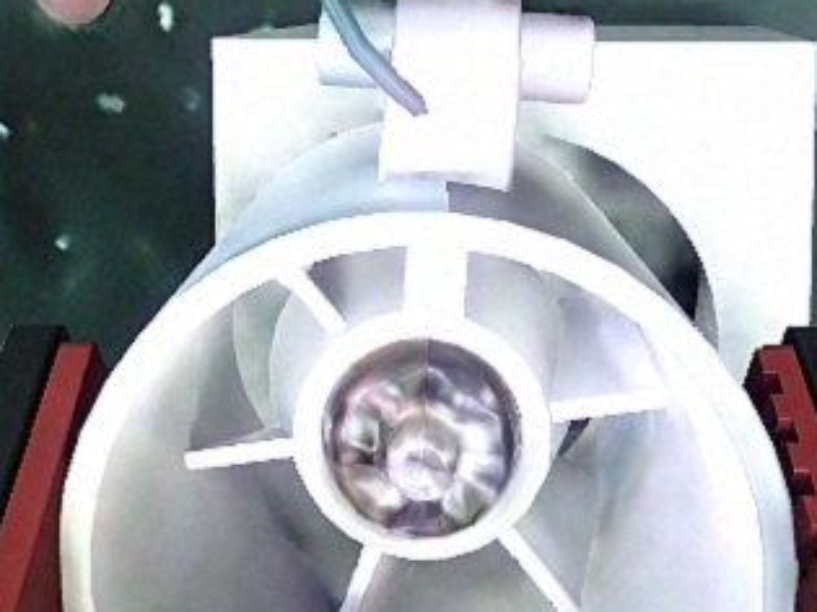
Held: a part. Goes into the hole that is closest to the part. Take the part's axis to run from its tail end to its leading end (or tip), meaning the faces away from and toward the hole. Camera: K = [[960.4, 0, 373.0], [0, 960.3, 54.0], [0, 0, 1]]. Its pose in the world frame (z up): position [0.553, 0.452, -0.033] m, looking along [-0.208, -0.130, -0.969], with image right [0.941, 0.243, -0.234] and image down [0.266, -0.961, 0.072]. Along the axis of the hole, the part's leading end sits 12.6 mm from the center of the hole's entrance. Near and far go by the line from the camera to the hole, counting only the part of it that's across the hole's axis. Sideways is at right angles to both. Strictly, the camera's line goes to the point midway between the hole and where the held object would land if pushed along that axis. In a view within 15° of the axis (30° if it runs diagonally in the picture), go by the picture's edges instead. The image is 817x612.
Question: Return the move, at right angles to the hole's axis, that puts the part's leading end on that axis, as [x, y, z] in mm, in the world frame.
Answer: [10.8, -1.3, 0.0]
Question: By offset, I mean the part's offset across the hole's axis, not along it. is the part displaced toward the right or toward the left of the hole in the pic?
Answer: toward the left
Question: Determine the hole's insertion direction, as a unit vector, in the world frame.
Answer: [0.00, 0.00, -1.00]
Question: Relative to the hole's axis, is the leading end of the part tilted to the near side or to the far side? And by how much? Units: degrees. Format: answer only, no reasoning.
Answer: 4 degrees to the far side
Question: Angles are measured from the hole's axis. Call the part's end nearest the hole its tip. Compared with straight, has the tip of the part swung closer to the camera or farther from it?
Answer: farther
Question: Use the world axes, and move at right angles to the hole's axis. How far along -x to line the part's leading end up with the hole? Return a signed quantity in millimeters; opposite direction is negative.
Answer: -10.8
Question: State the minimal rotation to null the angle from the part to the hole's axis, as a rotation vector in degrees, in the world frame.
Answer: [3, -10, 0]
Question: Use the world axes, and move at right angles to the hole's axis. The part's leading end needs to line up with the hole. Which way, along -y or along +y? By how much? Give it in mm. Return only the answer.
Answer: 1.3 mm -y
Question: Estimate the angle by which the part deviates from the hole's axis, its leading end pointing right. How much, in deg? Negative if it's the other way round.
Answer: -10
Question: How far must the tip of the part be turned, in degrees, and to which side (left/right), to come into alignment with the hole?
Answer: 10 degrees, right
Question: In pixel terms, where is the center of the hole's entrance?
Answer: [507, 327]
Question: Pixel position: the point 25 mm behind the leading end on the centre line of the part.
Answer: [421, 407]
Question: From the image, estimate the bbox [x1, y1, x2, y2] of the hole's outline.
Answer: [317, 130, 718, 520]
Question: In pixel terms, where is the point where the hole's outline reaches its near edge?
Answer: [582, 145]
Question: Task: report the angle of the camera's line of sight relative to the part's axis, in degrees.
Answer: 20
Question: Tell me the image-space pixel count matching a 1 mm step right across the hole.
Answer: 7.1
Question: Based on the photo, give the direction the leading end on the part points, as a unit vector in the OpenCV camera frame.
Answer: [0.05, -0.07, 1.00]
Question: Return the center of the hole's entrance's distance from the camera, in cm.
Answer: 14.5 cm
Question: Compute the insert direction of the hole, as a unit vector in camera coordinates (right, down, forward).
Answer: [0.23, -0.07, 0.97]
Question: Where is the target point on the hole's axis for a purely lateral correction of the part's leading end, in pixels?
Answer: [498, 361]
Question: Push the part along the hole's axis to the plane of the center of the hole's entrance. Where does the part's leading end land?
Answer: [438, 295]
